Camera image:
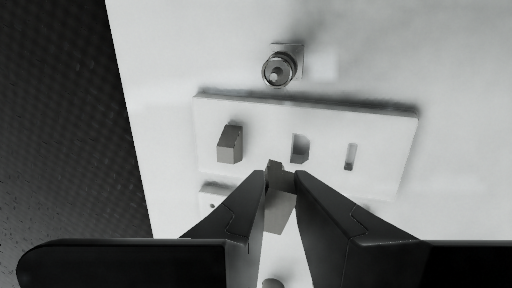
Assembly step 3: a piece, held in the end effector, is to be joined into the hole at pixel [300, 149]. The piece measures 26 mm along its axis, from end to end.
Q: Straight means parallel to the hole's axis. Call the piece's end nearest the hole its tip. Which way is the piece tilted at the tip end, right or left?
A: Left

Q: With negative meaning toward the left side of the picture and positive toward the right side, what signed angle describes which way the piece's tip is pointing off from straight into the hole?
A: -14°

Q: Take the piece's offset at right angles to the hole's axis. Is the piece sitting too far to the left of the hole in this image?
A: Yes

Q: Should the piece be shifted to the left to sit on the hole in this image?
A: No

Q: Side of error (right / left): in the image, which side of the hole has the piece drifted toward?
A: Left

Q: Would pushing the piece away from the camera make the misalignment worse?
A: Yes

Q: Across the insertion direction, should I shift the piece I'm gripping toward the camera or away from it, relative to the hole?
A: I should shift it toward the camera.

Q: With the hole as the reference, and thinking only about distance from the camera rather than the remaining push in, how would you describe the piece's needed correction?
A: Closer to the camera
